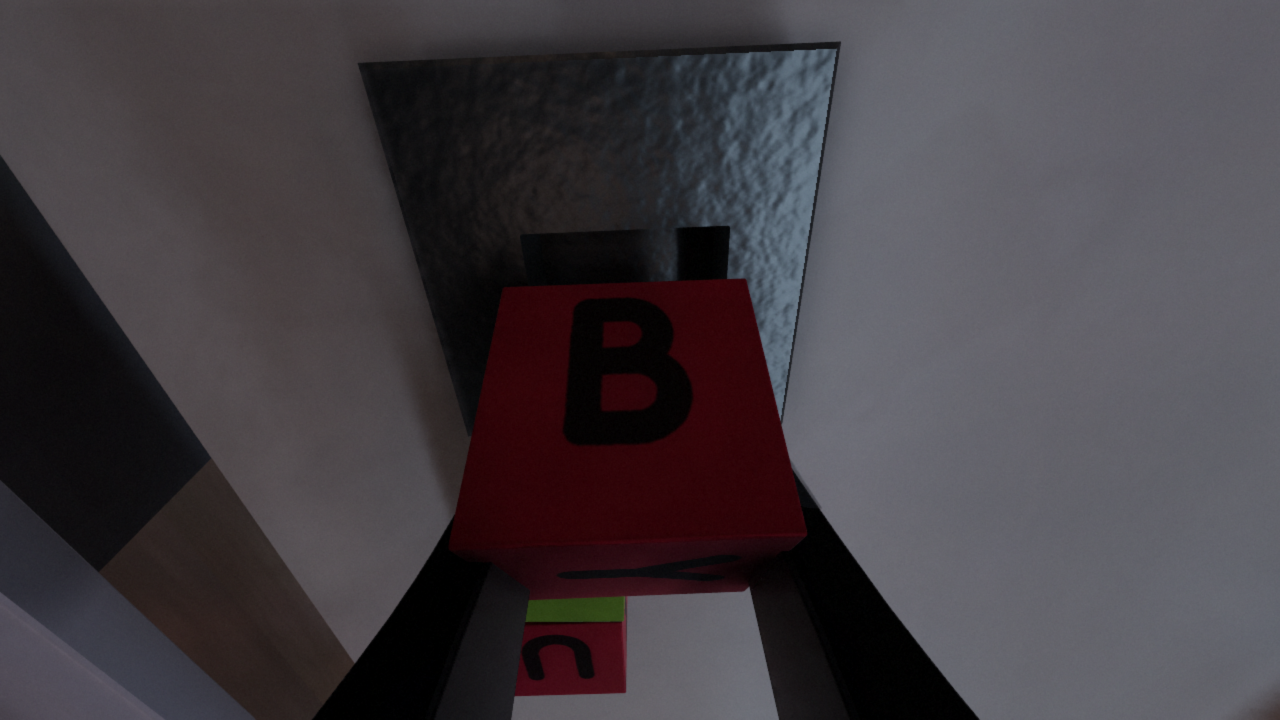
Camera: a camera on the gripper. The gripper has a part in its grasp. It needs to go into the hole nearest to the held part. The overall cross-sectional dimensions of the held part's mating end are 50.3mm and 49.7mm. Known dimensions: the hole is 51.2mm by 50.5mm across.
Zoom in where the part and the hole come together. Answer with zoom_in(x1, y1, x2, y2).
zoom_in(350, 140, 870, 660)
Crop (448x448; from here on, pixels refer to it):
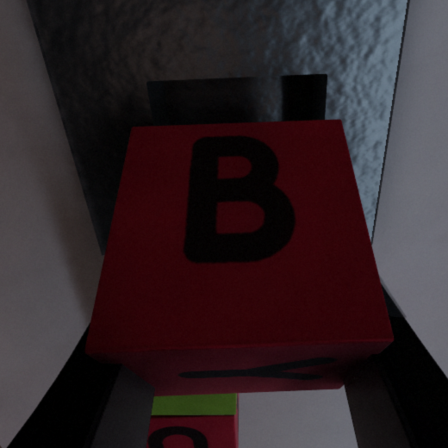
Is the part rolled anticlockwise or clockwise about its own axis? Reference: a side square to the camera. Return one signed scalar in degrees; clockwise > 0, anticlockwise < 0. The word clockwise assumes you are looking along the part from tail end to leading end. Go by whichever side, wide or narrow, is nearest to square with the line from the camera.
-1
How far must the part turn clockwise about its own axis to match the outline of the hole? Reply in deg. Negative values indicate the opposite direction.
0
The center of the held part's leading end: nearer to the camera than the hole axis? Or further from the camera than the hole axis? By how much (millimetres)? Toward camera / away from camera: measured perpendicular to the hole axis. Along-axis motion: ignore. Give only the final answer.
2.5 mm further
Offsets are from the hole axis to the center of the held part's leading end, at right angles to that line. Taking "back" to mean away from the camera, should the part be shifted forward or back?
forward
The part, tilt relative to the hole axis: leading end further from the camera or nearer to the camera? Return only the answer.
nearer
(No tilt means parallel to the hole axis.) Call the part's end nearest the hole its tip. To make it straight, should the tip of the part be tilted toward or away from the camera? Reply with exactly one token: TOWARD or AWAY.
AWAY
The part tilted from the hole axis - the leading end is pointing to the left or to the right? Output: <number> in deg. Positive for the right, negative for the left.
-1
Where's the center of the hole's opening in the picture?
[241, 158]
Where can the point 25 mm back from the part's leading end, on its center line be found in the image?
[242, 262]
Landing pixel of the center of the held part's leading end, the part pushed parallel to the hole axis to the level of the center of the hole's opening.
[240, 166]
